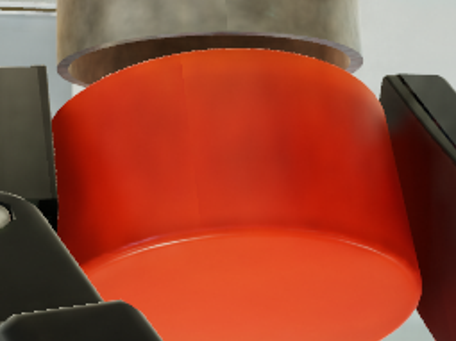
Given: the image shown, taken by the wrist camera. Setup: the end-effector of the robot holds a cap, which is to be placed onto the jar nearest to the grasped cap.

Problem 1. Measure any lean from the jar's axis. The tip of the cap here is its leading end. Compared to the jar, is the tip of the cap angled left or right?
Left.
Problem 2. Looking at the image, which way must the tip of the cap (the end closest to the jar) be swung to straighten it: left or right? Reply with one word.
right
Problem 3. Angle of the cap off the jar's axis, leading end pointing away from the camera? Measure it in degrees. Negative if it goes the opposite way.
+21
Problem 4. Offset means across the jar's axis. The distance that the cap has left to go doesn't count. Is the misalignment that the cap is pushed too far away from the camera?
Yes
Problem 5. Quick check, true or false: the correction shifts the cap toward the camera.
True
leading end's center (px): (209, 142)
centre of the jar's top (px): (206, 68)
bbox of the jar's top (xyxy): [56, 31, 362, 98]
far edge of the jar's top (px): (207, 98)
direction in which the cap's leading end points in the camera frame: [0.02, -0.82, 0.57]
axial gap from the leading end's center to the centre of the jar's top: 9 mm
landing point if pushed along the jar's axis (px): (206, 73)
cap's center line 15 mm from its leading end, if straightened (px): (212, 261)
